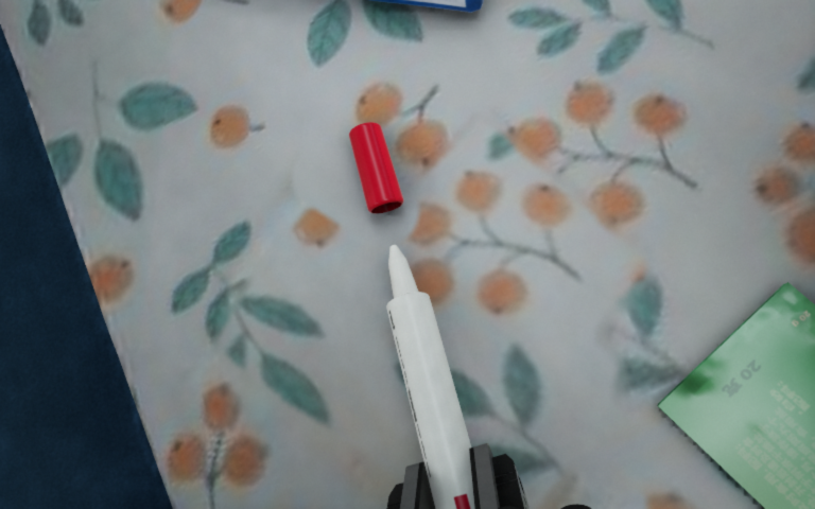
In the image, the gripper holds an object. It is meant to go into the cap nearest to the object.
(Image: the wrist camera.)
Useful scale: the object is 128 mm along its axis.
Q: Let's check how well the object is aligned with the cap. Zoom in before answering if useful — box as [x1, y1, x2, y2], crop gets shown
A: [320, 160, 470, 310]
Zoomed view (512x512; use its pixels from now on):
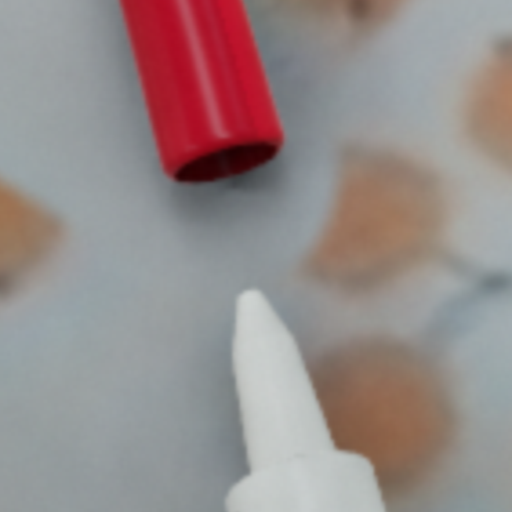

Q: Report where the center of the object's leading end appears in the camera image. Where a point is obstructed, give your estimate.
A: [249, 294]

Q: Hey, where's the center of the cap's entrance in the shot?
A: [226, 163]

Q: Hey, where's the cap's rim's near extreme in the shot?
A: [222, 148]

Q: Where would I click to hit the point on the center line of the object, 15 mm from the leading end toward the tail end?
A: [277, 401]

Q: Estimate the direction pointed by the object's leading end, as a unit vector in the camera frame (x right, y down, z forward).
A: [-0.24, -0.87, 0.44]

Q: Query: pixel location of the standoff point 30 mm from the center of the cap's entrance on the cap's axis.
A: [289, 386]

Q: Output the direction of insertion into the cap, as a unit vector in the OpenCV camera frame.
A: [-0.27, -0.95, 0.18]

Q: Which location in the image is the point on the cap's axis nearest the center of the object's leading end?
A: [263, 295]

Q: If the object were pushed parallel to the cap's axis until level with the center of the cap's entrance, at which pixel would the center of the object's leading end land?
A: [212, 161]

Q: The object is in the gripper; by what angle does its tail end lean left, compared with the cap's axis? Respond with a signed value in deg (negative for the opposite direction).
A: 1

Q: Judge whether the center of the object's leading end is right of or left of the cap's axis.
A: Left

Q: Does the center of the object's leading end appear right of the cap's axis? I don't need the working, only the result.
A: No

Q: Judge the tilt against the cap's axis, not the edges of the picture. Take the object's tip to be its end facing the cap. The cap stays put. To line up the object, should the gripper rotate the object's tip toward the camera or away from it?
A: Rotate the tip 16° toward the camera.

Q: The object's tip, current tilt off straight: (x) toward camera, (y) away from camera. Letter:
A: y
